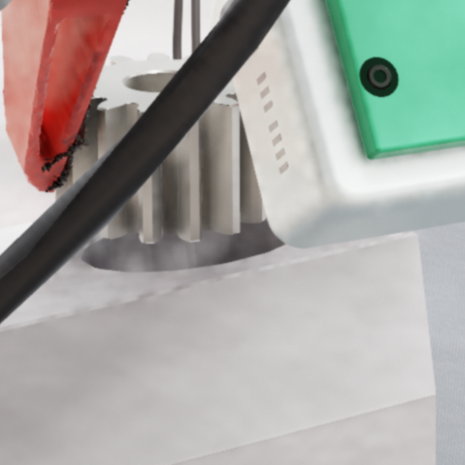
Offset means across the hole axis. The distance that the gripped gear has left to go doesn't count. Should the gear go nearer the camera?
Yes
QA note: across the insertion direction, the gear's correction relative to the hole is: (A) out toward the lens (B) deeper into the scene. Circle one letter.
A
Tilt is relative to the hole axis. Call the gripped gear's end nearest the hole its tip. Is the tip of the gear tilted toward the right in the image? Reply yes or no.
no
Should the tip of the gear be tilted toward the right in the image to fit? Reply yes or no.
yes
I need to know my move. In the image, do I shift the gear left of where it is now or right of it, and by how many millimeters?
Right of it, 4.5 mm
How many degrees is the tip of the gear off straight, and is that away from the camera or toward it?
6°, away from the camera
